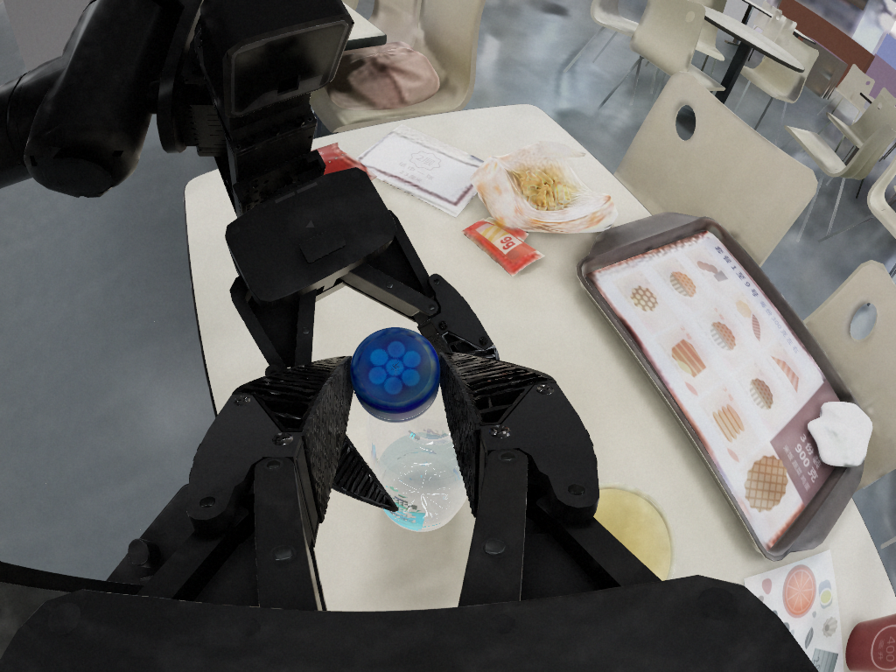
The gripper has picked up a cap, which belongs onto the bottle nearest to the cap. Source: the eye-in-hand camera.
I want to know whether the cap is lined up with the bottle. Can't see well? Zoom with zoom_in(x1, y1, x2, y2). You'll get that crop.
zoom_in(320, 270, 520, 470)
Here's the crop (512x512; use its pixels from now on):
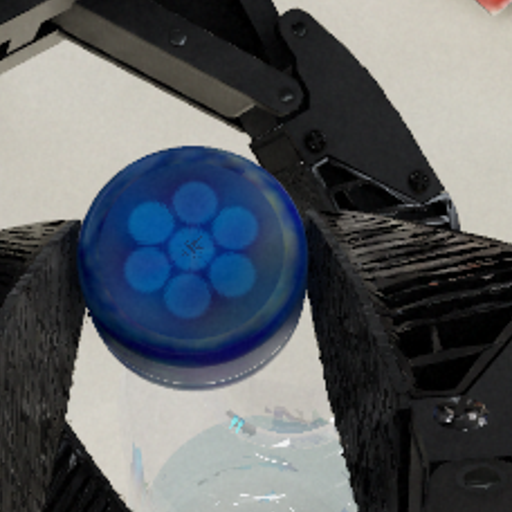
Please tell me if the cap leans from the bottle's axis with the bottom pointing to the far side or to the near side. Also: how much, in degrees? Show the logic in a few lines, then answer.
If it were straight, the cap would be seen about 26° from end-on
It's seen about 16° from end-on
Its upper end leans 26 - 16 = 10° to the near side, so its bottom points to the far side
=> 10° to the far side
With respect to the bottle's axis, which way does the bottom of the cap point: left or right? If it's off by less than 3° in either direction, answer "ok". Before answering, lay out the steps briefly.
Bottom at (195, 284)
10 mm back along its center line: (193, 263)
If it were straight, that would be at (194, 252)
The difference has a component of 0.4 px left
At about 7.44 px/mm, that's 0.4 / 7.44 = 0.1 mm
Its upper end leans asin(0.1 / 10) = 1° that way, so its bottom points right
=> ok
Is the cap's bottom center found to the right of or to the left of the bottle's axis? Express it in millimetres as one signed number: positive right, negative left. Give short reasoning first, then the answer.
Bottom at (195, 284), bottle at (293, 317)
Gap along the axis ≈ 10.9 mm
Pushed straight on, it lands at (197, 316)
Its miss has a component of 96.2 px left
Scale that way ≈ 6.63 px/mm
Offset = 96.2 / 6.63 = 14.5 mm
=> -14.5
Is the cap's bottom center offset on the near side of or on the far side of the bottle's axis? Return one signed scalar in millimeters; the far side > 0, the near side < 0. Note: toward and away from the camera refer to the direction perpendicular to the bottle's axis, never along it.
-0.5
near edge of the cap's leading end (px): (190, 392)
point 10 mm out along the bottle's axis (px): (297, 289)
